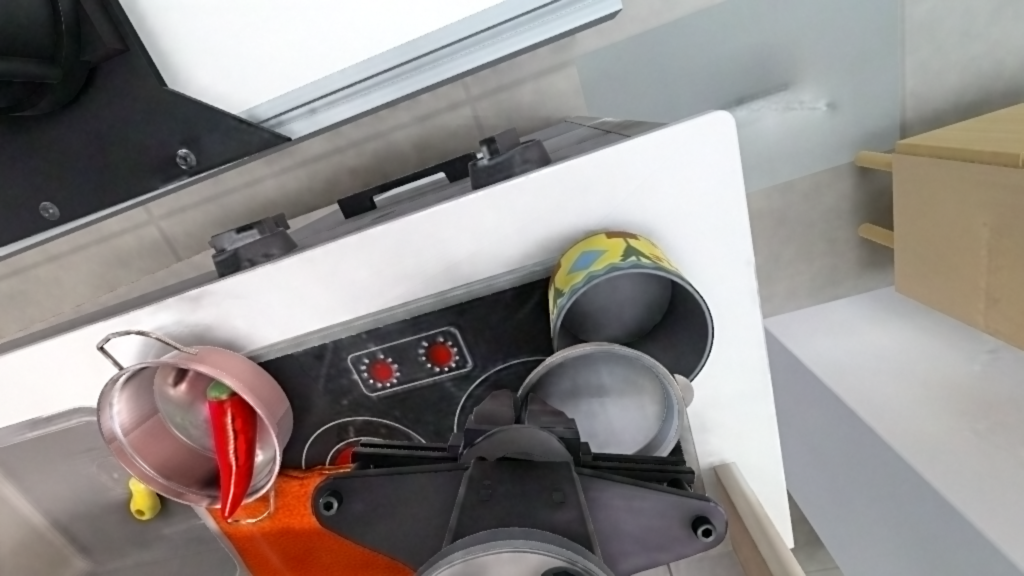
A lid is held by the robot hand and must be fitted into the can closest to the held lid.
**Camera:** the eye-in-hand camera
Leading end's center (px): [594, 405]
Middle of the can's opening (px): [631, 342]
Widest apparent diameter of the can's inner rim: 153 px
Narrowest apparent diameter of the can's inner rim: 129 px
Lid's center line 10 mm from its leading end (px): [598, 421]
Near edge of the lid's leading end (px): [575, 344]
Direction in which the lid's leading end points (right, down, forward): [0.04, -0.37, 0.93]
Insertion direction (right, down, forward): [0.05, -0.38, 0.92]
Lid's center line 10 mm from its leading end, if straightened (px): [597, 421]
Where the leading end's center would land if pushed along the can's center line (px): [591, 392]

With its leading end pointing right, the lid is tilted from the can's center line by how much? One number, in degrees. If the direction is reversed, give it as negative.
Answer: -1

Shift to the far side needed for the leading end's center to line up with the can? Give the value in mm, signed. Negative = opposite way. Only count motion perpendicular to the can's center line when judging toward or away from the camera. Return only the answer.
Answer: -19

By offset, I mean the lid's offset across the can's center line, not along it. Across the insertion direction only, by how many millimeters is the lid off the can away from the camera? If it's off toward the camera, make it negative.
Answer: +19 mm

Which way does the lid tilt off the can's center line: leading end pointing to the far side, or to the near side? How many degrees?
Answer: 0 degrees
